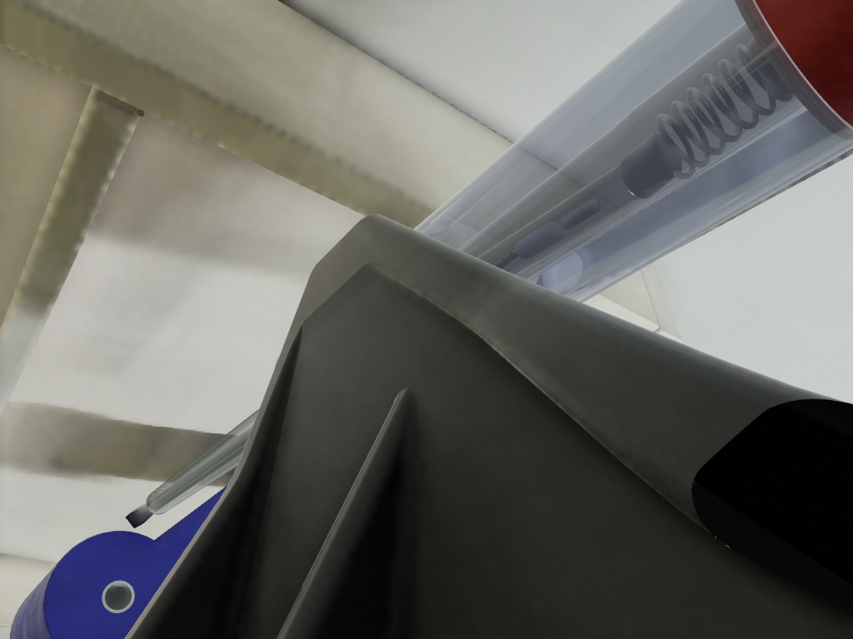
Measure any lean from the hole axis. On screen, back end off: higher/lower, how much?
Lower, 3.6°
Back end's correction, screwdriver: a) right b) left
b
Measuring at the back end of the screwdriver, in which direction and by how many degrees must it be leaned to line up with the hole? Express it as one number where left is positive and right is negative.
+2.3°
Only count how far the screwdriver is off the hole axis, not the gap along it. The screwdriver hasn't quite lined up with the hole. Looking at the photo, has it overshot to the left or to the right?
It has overshot to the left.
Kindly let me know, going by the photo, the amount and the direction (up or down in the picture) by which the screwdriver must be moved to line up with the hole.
Down, 8 mm
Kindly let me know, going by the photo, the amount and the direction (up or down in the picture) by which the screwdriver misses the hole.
Up, 8 mm
